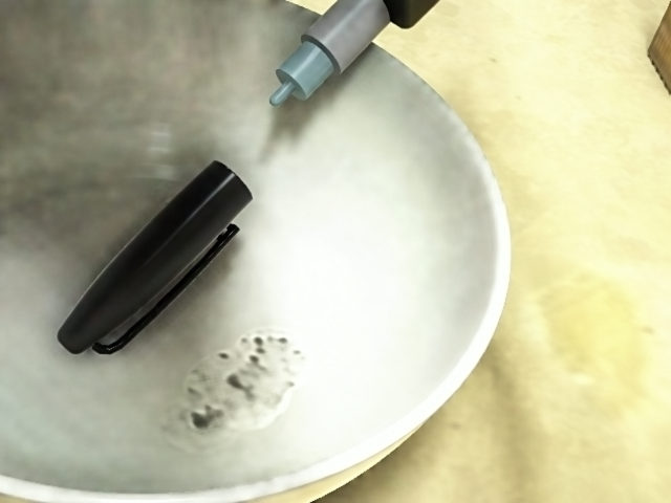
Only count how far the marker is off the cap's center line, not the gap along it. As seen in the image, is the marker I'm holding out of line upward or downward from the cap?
upward
